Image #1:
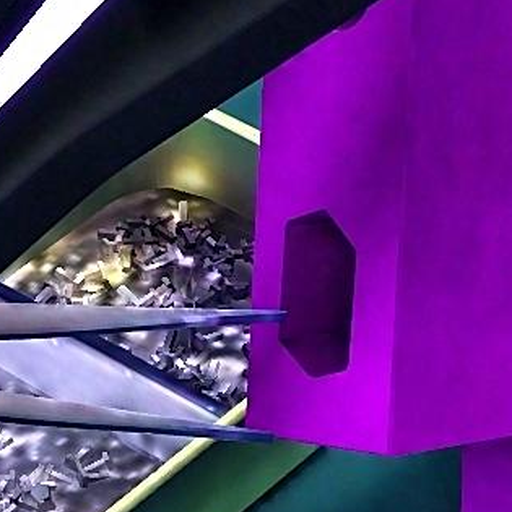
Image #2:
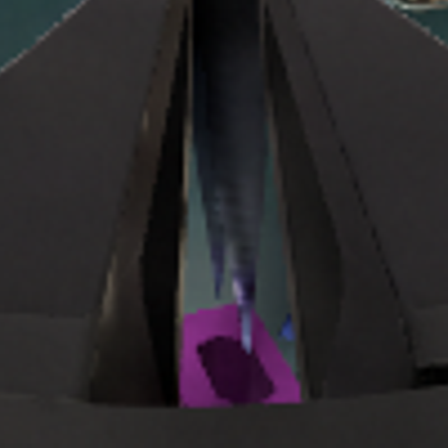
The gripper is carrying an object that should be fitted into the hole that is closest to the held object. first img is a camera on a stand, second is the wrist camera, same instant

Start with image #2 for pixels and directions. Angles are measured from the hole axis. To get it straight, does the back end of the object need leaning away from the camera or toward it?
Away from the camera

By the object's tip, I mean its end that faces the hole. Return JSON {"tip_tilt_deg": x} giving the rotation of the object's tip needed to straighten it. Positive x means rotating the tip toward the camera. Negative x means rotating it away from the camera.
{"tip_tilt_deg": 8}

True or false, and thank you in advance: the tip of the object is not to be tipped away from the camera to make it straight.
True

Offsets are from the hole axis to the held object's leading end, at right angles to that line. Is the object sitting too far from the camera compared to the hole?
Yes

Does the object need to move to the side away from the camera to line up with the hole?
No
